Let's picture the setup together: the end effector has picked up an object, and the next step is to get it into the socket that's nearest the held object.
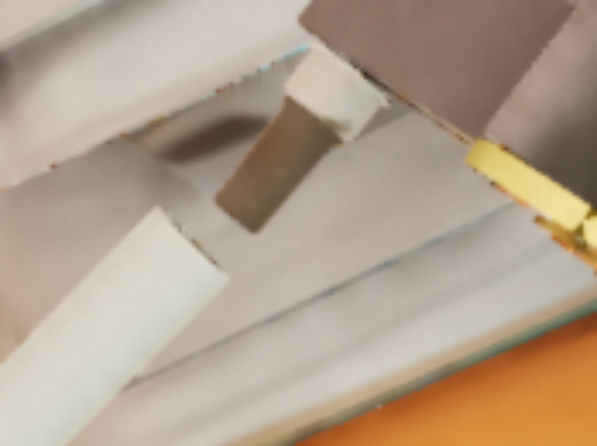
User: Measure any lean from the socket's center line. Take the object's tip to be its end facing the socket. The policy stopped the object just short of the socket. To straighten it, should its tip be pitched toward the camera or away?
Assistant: Its tip should be pitched away from the camera.
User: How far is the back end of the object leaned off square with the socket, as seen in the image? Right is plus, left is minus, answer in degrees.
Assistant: -6°
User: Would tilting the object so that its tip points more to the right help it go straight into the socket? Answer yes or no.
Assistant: no
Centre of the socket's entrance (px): (193, 242)
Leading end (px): (233, 218)
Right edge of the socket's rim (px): (226, 274)
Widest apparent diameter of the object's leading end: 57 px
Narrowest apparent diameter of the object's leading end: 3 px
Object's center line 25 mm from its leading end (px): (341, 83)
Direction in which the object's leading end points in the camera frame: [-0.62, 0.78, -0.07]
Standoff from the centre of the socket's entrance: 6.4 mm
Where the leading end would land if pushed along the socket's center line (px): (202, 250)
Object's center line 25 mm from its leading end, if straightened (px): (355, 95)
